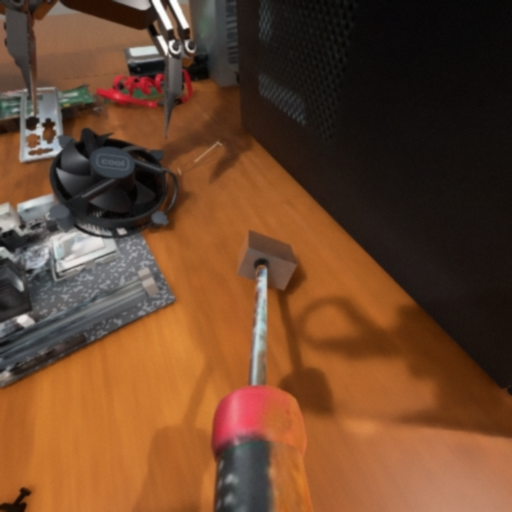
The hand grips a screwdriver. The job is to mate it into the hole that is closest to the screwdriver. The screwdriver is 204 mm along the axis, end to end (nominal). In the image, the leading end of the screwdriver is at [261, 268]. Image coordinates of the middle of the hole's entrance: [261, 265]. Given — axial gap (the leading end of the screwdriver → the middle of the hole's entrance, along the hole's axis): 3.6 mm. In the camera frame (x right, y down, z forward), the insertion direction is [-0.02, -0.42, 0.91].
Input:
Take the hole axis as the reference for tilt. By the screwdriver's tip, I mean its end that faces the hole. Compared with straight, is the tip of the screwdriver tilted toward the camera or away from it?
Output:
The tip is tilted 5° toward the camera.
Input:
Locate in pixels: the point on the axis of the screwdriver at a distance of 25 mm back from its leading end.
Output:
[263, 291]
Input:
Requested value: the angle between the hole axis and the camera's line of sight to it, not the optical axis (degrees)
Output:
27°
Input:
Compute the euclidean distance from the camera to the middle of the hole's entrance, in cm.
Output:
18.5 cm
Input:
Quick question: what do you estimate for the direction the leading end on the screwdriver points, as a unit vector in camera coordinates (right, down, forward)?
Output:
[-0.01, -0.49, 0.87]
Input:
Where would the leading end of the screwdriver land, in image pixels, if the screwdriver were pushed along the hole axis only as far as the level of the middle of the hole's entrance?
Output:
[261, 265]
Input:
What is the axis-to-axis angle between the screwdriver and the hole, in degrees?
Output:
5°
